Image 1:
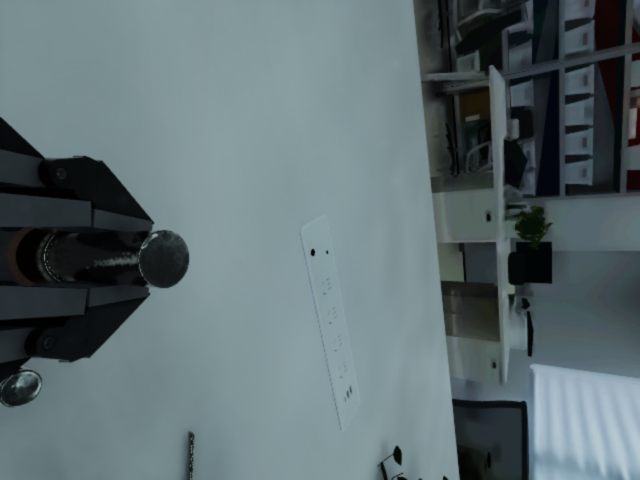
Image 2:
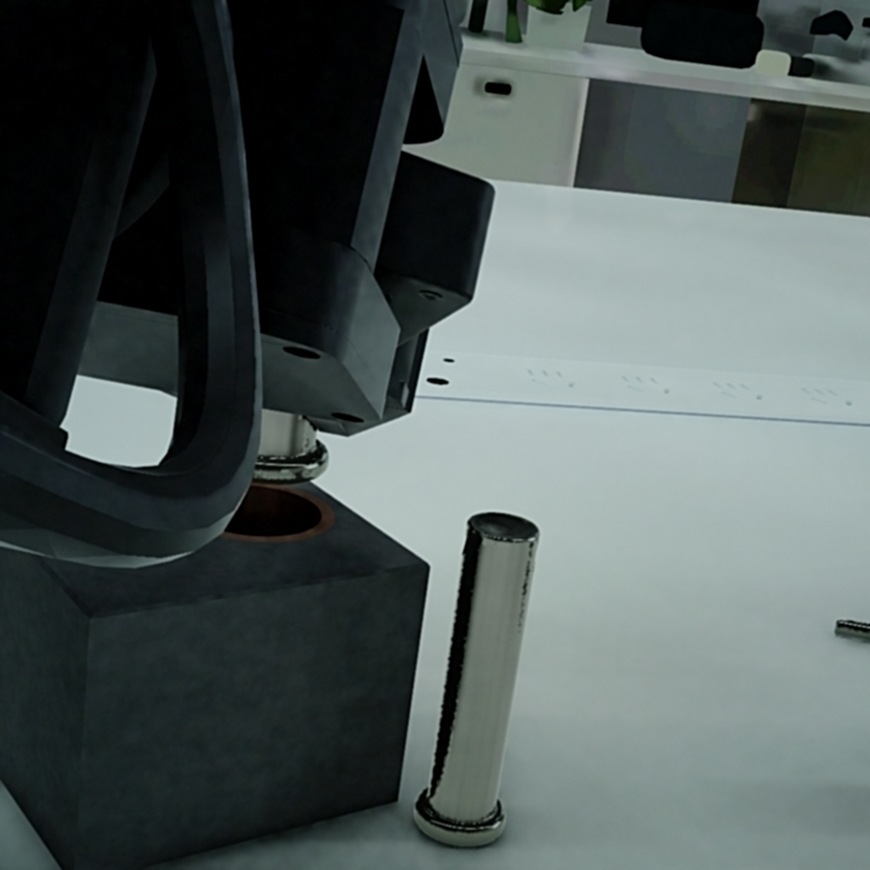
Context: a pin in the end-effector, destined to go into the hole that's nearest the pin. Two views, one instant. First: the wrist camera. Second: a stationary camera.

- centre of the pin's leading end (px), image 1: [70, 256]
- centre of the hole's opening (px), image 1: [54, 255]
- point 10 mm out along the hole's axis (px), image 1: [65, 255]
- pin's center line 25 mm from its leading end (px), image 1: [101, 257]
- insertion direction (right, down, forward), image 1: [-0.85, 0.01, 0.52]
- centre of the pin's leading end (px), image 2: [263, 464]
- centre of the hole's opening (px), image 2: [254, 509]
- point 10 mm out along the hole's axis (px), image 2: [258, 463]
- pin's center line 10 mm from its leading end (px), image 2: [268, 416]
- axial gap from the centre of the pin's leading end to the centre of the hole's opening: 9 mm
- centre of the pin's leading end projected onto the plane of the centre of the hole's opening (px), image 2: [259, 506]
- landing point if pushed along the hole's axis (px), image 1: [60, 256]
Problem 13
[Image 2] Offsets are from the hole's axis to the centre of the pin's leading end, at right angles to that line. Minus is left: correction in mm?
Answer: -1 mm
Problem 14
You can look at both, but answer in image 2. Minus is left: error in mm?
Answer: 1 mm
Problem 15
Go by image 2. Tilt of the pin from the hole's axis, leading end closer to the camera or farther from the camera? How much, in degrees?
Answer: 0 deg
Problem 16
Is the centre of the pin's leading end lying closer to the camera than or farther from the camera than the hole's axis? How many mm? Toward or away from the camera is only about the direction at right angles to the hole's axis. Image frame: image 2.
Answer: 2 mm farther
